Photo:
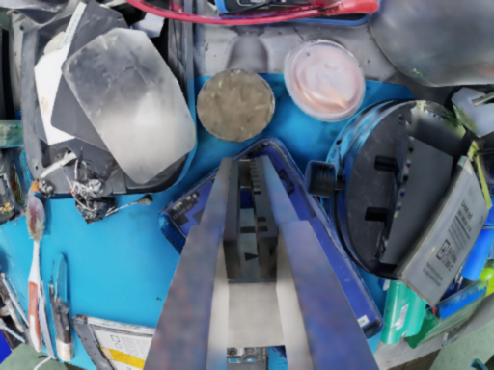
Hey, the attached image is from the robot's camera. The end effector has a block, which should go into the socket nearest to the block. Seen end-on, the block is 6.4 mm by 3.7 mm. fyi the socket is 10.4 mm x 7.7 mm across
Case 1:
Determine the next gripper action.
Roll the block 6 degrees clockwise, as seen from its back end. Then slide it straight in.
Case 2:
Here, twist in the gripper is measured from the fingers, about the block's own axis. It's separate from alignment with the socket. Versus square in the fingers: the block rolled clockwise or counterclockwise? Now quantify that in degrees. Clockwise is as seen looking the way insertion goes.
Hard to tell from this view: somewhere between 8 degrees clockwise and 22 degrees counterclockwise. A closer look or another angle would help.
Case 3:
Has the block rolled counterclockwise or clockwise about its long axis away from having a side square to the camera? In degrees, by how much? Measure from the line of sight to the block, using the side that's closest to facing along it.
Hard to tell from this view: probably between 17 degrees clockwise and 14 degrees counterclockwise. A closer look or another angle would help.
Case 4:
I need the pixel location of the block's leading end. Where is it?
[246, 190]
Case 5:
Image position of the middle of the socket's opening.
[248, 229]
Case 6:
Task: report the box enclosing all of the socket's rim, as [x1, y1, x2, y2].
[236, 226, 261, 233]
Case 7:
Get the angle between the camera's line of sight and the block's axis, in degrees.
78 degrees
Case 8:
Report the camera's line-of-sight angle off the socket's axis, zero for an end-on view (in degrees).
68 degrees
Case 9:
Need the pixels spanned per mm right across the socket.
2.3
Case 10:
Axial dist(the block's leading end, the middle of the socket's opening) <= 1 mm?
No
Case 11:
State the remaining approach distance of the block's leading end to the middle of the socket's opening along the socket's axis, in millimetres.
17 mm
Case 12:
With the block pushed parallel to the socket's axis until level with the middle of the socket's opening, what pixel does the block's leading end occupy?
[248, 229]
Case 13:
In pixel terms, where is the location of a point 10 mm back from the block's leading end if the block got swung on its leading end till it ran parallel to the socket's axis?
[245, 166]
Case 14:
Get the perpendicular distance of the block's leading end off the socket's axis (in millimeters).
1 mm
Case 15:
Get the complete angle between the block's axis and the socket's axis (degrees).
1 degree
